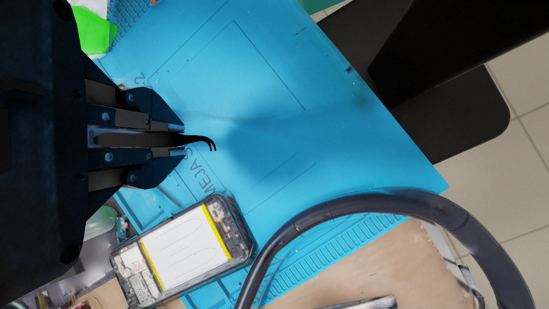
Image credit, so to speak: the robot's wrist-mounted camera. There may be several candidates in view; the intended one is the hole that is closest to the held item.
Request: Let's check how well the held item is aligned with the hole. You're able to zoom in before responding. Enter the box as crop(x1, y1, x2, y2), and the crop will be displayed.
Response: crop(60, 70, 160, 170)
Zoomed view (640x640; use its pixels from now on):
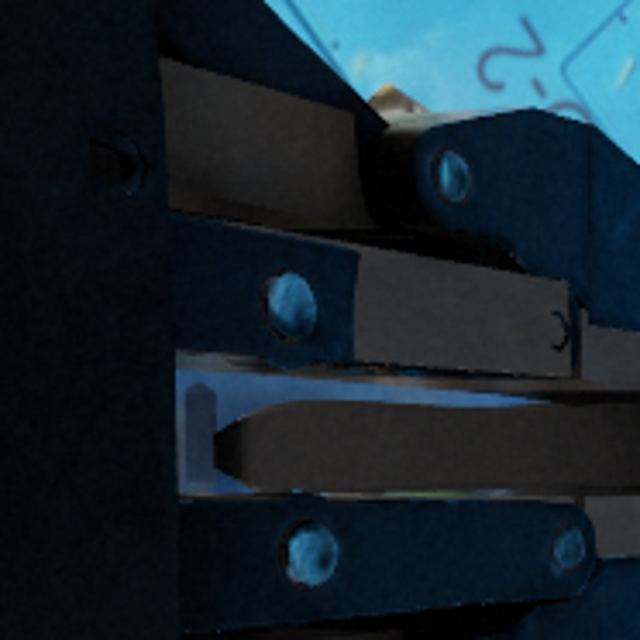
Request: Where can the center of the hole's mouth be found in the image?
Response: (201, 437)
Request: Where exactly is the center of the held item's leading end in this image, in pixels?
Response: (223, 451)
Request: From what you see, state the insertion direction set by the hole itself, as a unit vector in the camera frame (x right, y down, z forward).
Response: [-0.98, -0.01, 0.19]
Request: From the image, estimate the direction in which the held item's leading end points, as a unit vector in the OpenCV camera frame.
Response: [-0.97, -0.01, 0.26]
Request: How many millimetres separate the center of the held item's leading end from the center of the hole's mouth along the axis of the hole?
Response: 1.1 mm
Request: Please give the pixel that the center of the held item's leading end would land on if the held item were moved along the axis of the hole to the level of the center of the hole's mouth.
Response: (216, 451)
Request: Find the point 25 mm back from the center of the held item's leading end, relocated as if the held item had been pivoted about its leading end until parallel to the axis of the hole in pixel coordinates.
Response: (396, 451)
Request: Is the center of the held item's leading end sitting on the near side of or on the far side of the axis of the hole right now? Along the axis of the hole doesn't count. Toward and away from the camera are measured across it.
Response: Far side
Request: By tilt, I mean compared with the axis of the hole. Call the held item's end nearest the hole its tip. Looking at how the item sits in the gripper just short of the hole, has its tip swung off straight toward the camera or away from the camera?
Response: Its tip has swung 4° away from the camera.
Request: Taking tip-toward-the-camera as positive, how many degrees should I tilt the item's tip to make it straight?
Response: 4 degrees
